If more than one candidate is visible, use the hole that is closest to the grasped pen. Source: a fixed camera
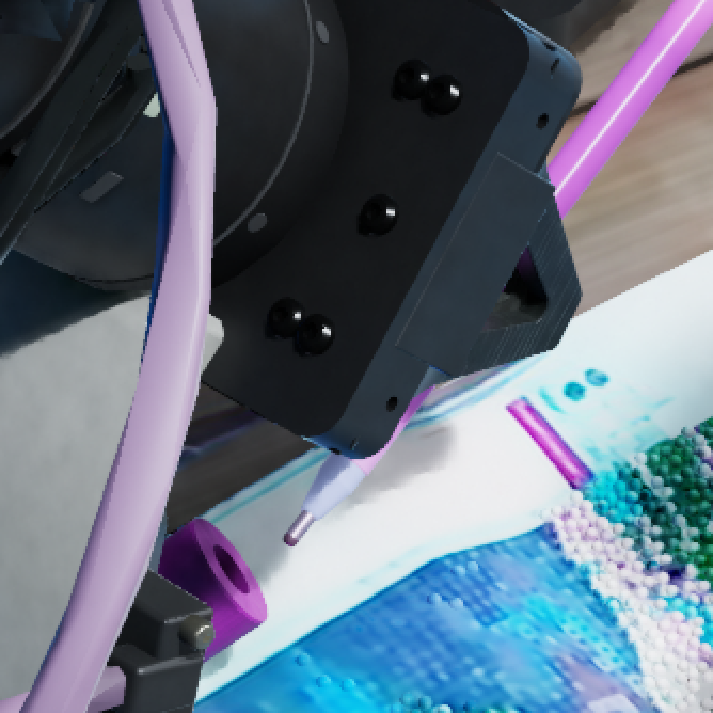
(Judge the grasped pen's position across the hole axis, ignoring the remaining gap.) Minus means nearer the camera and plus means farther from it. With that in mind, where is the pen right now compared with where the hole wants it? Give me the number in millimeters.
-9.5 mm
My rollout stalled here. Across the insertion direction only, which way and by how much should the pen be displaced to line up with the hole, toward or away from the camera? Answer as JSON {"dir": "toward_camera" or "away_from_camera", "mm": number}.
{"dir": "away_from_camera", "mm": 9.5}
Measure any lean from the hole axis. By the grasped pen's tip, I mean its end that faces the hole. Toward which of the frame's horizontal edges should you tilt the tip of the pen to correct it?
Toward the top edge
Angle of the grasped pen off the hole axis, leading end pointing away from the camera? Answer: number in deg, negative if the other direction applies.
-24
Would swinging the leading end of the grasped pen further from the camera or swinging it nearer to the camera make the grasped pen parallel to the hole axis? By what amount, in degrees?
24° further
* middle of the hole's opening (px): x=231, y=569
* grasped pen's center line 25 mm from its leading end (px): x=380, y=421
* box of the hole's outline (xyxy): [213, 544, 249, 594]
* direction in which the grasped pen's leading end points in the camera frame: [-0.59, 0.78, -0.18]
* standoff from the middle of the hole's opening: 12.7 mm
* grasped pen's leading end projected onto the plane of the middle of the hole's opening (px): x=224, y=586
